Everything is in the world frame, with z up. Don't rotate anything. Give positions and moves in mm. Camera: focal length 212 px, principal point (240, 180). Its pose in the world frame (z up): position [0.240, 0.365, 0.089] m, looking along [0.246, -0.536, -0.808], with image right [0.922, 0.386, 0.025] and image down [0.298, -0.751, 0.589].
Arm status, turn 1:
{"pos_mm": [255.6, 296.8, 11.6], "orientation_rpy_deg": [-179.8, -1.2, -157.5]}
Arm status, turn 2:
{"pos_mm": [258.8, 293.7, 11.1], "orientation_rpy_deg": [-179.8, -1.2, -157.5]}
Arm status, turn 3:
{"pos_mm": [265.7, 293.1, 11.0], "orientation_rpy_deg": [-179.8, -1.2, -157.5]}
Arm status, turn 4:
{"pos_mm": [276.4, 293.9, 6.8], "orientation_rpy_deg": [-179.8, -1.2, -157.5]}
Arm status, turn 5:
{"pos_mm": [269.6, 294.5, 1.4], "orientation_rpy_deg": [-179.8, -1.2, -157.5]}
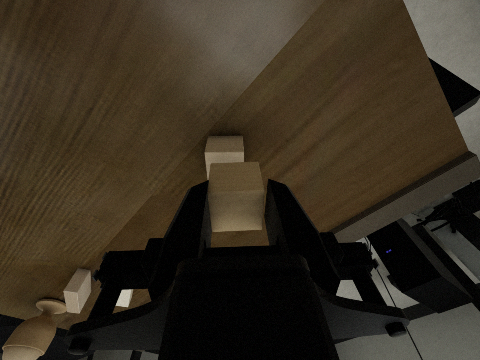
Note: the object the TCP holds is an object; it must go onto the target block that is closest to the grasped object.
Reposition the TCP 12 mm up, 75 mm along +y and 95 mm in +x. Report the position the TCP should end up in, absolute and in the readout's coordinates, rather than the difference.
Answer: [364.6, 369.5, 13.4]

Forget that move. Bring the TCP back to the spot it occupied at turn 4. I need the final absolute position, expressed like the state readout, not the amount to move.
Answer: [276.4, 293.9, 6.8]
